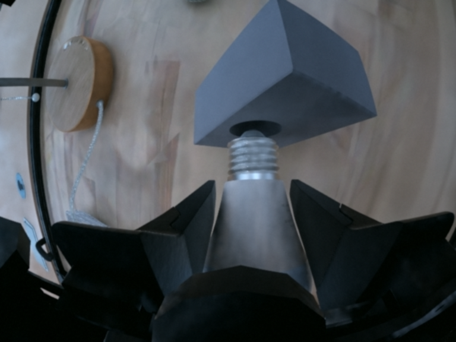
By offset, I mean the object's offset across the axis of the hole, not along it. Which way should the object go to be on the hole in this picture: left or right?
right
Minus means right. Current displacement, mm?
2.0 mm
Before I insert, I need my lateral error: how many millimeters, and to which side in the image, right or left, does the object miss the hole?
2.0 mm, left
